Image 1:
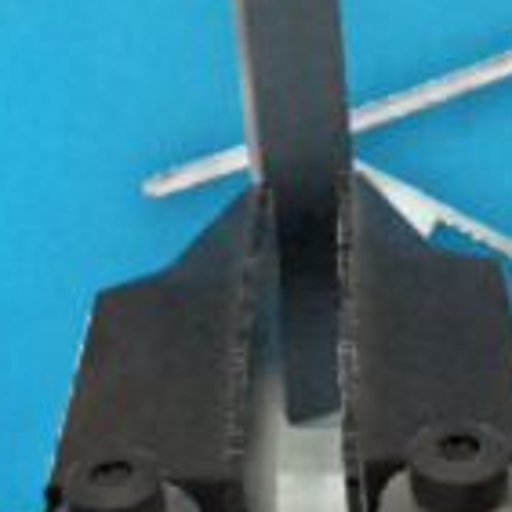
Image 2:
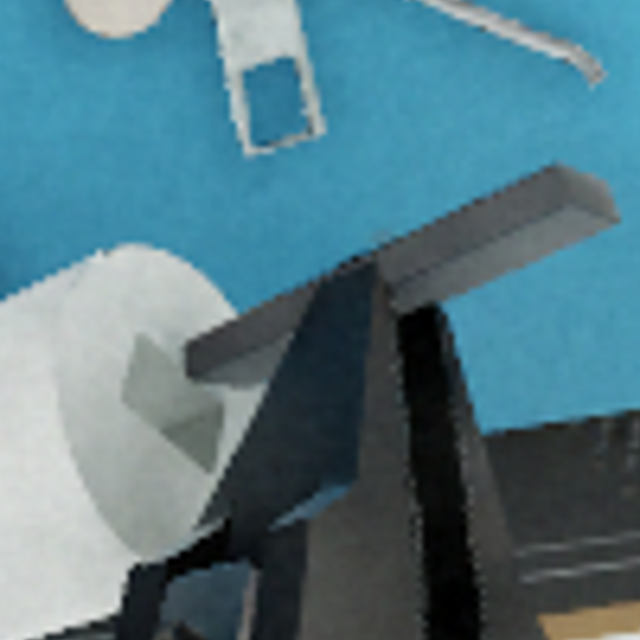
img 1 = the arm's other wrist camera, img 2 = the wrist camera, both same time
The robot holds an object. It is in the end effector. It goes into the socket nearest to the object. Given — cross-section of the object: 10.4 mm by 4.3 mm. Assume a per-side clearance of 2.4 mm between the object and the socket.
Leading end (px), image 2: (212, 367)
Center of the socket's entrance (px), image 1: (302, 450)
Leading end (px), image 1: (324, 407)
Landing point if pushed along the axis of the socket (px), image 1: (325, 425)
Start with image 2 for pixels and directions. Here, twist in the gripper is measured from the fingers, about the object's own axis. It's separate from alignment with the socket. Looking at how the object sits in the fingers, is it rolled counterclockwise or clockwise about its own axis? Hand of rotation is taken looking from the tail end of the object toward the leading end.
Counterclockwise
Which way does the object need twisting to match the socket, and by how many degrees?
Clockwise, 26°
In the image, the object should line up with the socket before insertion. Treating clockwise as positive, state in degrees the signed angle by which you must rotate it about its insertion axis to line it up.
+26°
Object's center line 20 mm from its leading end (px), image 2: (349, 304)
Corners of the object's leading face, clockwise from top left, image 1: (274, 410), (360, 386), (376, 403), (288, 429)
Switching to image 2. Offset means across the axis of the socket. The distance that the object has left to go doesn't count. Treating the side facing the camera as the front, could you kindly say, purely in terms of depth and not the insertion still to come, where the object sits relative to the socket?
Behind it
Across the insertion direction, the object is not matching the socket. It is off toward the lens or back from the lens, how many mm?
Back from the lens, 5 mm.
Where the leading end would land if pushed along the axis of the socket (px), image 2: (197, 374)
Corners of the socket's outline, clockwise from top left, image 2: (138, 328), (227, 405), (213, 477), (118, 399)
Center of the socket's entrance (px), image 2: (175, 402)
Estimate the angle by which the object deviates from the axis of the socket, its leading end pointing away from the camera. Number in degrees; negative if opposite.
3
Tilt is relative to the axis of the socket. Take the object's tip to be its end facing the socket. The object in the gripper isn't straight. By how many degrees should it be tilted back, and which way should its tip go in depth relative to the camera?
3°, tip toward the camera
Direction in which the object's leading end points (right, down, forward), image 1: [0.11, 0.90, 0.43]
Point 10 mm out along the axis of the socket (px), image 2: (245, 374)
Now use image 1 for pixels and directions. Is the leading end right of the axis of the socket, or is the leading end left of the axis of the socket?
Right
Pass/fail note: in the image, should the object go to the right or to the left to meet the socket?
To the left
